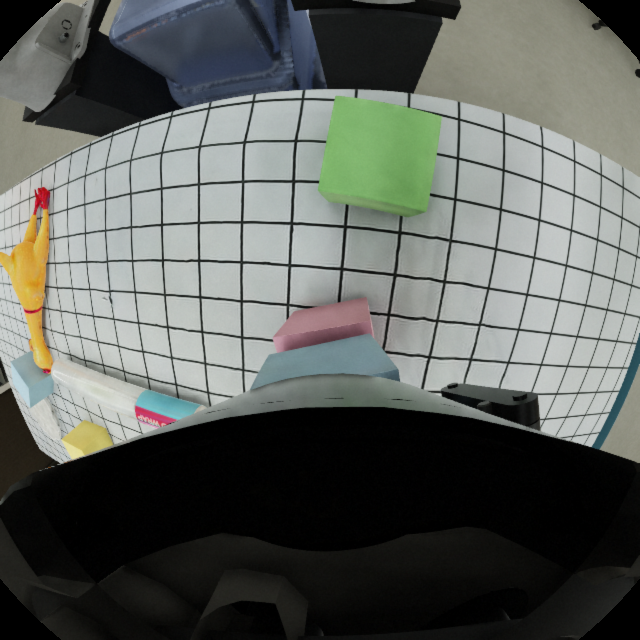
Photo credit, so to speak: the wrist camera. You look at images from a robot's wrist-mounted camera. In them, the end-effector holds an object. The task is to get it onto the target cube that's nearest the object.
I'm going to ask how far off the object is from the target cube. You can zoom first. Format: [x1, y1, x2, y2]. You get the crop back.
[240, 270, 420, 450]
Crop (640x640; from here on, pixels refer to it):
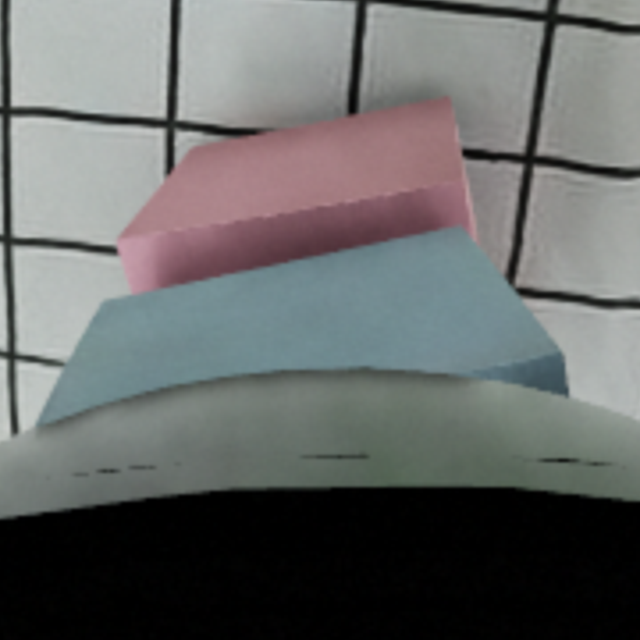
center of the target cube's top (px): (320, 368)
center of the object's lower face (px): (316, 430)
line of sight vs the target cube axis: 29°
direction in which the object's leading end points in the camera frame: [-0.01, -0.18, 0.98]
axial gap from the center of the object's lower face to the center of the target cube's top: 13 mm
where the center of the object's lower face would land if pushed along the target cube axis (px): (322, 398)
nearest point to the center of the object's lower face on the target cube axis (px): (314, 399)
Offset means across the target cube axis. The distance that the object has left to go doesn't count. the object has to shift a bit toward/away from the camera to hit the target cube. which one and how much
toward, 7 mm
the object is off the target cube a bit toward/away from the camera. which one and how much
away, 7 mm
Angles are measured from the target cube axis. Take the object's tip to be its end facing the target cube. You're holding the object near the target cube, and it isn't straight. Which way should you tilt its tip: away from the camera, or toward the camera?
toward
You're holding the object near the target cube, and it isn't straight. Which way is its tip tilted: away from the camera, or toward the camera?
away
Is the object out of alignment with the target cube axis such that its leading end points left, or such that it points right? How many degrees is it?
left, 7°
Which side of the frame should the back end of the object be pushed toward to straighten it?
Left
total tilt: 11°
